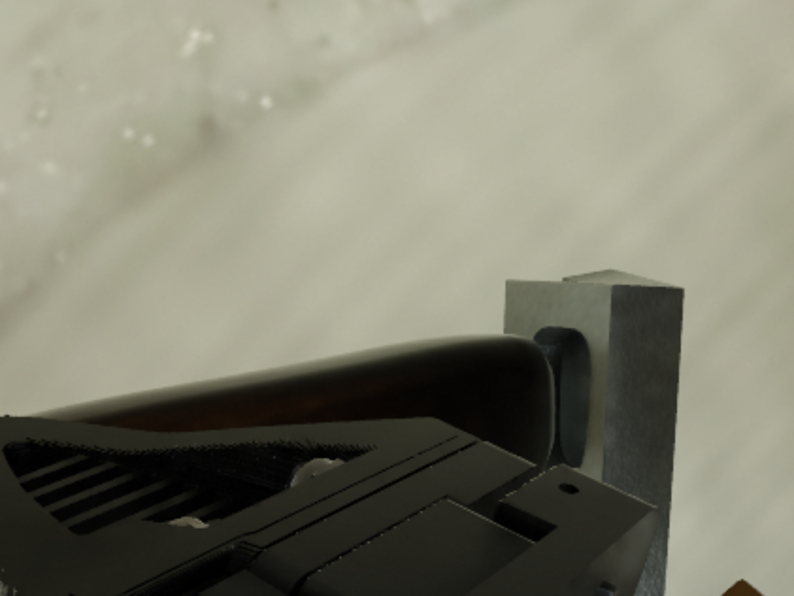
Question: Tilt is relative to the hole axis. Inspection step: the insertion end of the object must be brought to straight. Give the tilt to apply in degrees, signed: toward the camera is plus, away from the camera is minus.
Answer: 7°
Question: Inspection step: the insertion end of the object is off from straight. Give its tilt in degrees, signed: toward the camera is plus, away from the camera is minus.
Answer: -7°
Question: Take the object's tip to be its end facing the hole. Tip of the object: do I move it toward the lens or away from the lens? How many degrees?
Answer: Toward the lens, 7°
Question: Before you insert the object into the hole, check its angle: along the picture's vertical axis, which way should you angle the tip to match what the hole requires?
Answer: Down
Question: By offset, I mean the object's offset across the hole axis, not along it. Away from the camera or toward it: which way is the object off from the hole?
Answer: toward
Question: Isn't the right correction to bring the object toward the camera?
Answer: No
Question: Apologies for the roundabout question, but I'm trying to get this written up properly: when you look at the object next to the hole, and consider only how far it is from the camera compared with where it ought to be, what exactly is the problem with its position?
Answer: It's too close to the camera
